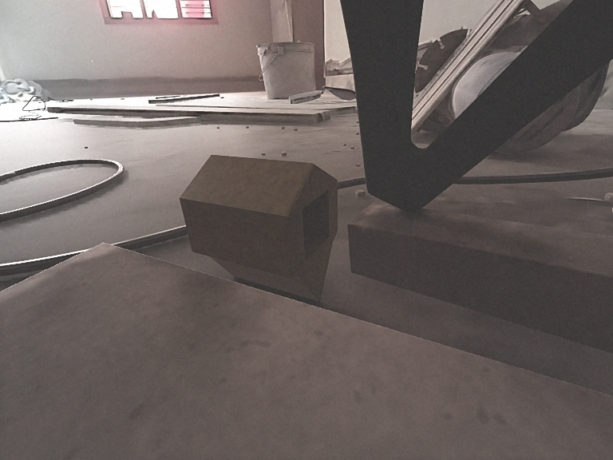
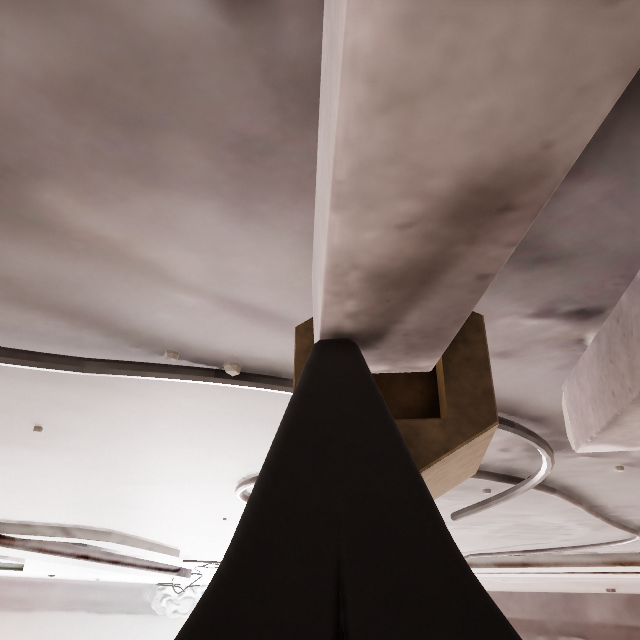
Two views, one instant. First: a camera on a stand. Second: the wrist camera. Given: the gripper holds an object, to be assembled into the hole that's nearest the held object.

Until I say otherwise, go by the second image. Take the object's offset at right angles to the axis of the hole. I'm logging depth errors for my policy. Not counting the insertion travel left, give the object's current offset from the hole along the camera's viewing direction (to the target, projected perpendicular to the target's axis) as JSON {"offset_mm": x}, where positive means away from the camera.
{"offset_mm": 2.4}
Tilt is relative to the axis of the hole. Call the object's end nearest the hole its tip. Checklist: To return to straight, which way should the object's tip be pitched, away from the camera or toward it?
The tip should be pitched 4° toward the camera.
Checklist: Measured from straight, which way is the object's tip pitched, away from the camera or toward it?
The tip is pitched 4° away from the camera.
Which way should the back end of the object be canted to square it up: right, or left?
It should be canted left.
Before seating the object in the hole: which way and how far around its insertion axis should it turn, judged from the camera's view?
clockwise 2°
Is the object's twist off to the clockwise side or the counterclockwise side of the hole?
counterclockwise
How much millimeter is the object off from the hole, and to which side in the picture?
2.0 mm to the left
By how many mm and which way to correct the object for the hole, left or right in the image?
2.0 mm right
